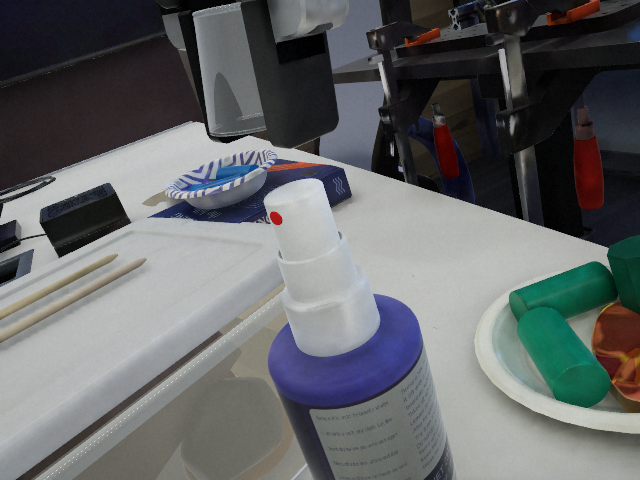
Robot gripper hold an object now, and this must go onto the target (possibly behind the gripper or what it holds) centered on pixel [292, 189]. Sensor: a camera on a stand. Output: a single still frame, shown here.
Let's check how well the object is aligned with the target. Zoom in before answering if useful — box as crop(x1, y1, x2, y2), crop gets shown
crop(100, 0, 430, 330)
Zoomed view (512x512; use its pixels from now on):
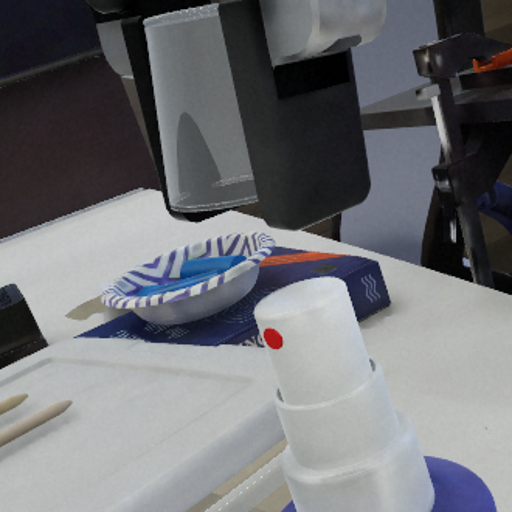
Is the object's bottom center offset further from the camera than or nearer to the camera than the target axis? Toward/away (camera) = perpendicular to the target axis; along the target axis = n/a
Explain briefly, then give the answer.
Bottom at x=238, y=192, target at x=298, y=294
Gap along the axis ≈ 18.7 mm
Pushed straight on, it lands at x=270, y=284
Its miss has a component of 18.0 px further from the camera
Scale that way ≈ 1.5 px/mm
Offset = 18.0 / 1.5 = 12.0 mm
Final answer: further
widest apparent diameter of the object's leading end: 139 px
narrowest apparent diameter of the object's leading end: 24 px
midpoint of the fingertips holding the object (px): x=268, y=208
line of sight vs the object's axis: 80 degrees
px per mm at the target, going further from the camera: 1.6
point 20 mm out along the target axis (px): x=262, y=188
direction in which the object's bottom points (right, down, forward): [0.17, 0.90, 0.40]
